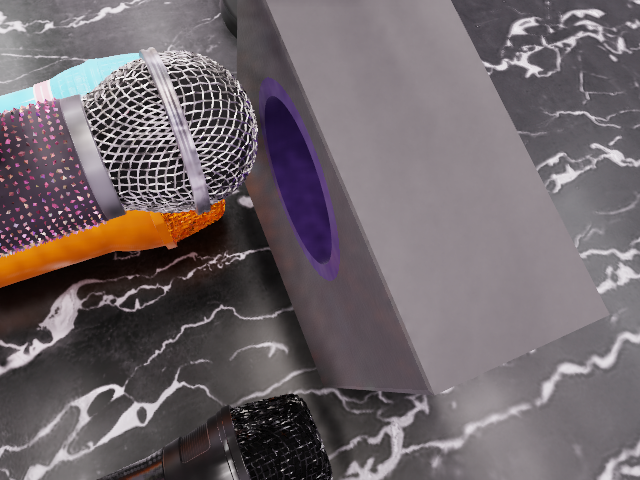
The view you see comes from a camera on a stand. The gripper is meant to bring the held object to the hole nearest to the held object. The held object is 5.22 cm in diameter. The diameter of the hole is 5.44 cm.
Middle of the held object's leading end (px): (252, 112)
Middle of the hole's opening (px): (295, 183)
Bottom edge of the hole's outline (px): (320, 263)
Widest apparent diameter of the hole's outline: 176 px
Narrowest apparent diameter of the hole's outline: 41 px
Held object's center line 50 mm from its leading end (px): (96, 157)
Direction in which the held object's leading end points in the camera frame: [0.90, -0.34, 0.26]
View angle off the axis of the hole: 77 degrees
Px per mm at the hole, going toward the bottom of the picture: 3.2
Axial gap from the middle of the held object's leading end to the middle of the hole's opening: 3.9 mm
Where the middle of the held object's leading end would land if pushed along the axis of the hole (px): (263, 108)

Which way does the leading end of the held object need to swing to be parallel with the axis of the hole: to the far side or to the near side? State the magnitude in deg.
Near side, 1 degree

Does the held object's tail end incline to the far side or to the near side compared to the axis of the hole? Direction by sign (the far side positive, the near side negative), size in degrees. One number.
-1

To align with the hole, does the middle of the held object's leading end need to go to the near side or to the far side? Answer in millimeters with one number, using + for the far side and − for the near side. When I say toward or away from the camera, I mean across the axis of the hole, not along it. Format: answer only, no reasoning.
-12.9

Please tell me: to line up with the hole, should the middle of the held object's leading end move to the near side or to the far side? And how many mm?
Near side, 12.9 mm

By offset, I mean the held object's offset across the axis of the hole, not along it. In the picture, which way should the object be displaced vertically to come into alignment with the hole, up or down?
Down

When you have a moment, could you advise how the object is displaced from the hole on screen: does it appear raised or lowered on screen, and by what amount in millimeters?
Raised, 25.3 mm

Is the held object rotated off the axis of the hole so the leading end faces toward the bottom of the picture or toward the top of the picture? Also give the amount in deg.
Up, 1 degree
